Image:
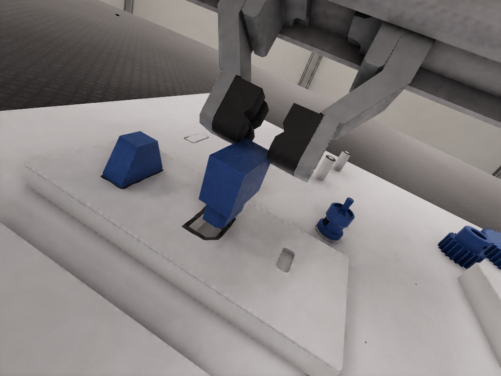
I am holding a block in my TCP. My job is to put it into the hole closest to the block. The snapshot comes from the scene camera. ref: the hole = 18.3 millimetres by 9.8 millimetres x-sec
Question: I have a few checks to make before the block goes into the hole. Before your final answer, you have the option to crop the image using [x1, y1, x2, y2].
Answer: [130, 140, 270, 280]
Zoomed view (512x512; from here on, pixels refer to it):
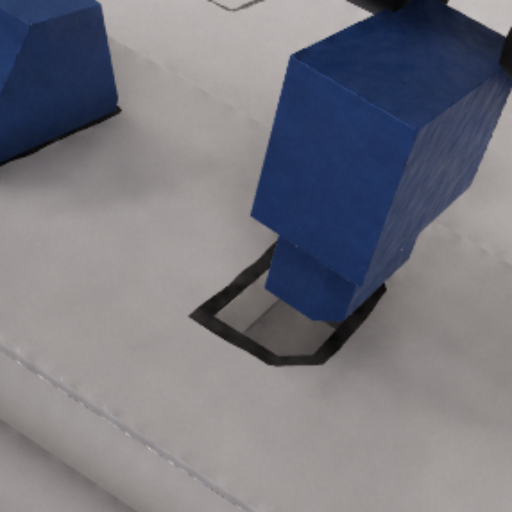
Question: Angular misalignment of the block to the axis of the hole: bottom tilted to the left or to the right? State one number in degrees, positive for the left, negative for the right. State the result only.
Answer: -2
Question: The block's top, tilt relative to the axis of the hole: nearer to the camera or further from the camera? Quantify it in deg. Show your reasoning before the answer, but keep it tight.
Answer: Bottom at x=345, y=268
20 mm back along its center line: x=403, y=99
If it were straight, that would be at x=414, y=95
The difference has a component of 7.0 px nearer to the camera
At about 5.15 px/mm, that's 7.0 / 5.15 = 1.4 mm
Its top leans asin(1.4 / 20) = 4° that way, so its bottom points further from the camera
So: 4 deg nearer
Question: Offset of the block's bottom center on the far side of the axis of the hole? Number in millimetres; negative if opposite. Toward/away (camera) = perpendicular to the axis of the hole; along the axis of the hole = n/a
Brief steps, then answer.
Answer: Bottom at x=345, y=268, hole at x=305, y=293
Gap along the axis ≈ 4.9 mm
Pushed straight in, it lands at x=331, y=304
Its miss has a component of 1.1 px nearer to the camera
Scale that way ≈ 6.52 px/mm
Offset = 1.1 / 6.52 = 0.2 mm
So: -0.2
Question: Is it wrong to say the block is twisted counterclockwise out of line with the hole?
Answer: Yes
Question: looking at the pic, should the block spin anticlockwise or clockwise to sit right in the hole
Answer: anticlockwise
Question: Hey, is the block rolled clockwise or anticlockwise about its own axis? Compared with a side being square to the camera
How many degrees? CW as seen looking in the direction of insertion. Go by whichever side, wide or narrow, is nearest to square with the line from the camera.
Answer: 21 deg clockwise
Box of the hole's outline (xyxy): [216, 231, 374, 355]
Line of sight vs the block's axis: 49 deg
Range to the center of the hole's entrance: 9.2 cm
